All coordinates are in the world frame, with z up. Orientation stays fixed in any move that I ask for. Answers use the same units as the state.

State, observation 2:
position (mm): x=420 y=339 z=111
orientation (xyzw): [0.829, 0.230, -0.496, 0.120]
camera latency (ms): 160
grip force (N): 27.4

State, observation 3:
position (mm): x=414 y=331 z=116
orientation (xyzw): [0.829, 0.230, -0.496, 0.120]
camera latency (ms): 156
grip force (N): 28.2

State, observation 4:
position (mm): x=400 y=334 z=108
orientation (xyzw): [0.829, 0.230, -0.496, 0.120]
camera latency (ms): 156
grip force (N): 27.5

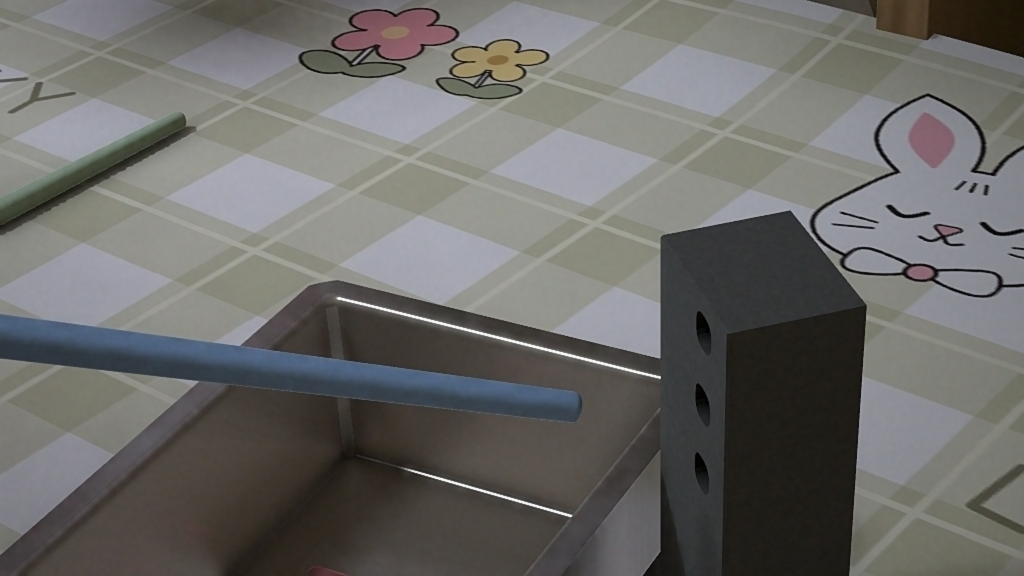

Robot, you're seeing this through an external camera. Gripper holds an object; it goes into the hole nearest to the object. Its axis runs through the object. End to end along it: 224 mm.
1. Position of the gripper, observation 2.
x=420 y=339 z=111
